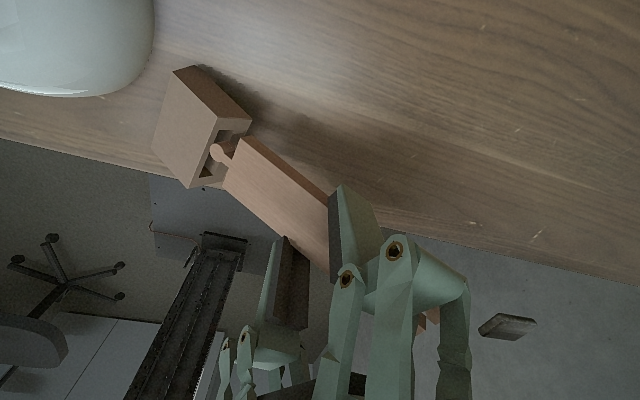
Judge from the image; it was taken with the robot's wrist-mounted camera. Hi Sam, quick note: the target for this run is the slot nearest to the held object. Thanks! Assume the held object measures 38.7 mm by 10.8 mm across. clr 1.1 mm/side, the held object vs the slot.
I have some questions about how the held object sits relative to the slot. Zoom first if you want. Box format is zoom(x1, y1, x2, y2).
zoom(140, 50, 400, 310)
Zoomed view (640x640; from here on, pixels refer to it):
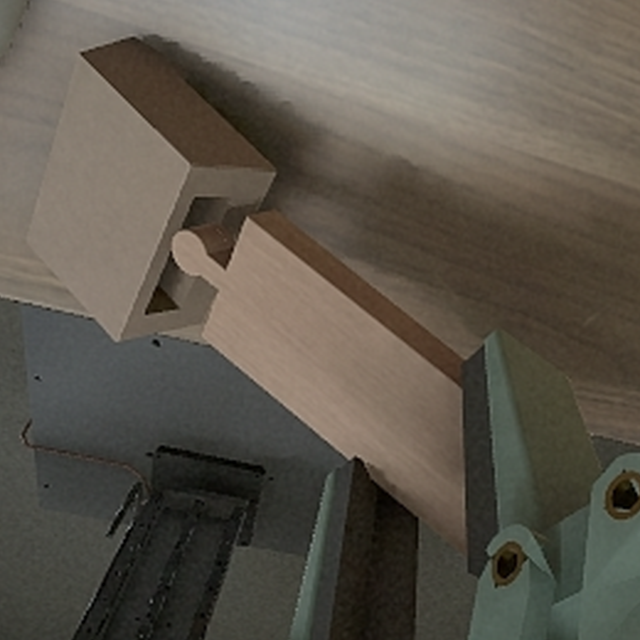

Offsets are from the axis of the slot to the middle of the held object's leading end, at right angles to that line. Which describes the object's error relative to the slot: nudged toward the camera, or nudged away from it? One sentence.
It's nudged toward the camera.

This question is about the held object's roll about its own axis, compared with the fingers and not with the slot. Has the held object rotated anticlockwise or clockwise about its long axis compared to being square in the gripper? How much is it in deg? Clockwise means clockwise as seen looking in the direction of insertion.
anticlockwise, 2°

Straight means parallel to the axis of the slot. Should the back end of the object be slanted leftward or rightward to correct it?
It should be slanted leftward.

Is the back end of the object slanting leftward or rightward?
It slants rightward.

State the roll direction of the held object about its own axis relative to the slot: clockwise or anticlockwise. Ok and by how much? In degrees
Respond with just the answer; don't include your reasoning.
anticlockwise, 4°

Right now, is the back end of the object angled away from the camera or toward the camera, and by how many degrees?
Away from the camera, 3 degrees

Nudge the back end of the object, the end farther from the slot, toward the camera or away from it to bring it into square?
Toward the camera
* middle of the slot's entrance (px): (187, 257)
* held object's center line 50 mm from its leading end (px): (334, 355)
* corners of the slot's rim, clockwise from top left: (194, 196), (232, 197), (180, 308), (143, 315)
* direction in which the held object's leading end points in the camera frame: [-0.78, -0.62, 0.10]
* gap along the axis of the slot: 2.7 mm
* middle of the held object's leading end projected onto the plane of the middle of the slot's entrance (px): (181, 229)
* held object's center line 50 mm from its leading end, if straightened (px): (317, 368)
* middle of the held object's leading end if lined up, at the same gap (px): (193, 264)
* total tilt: 7°
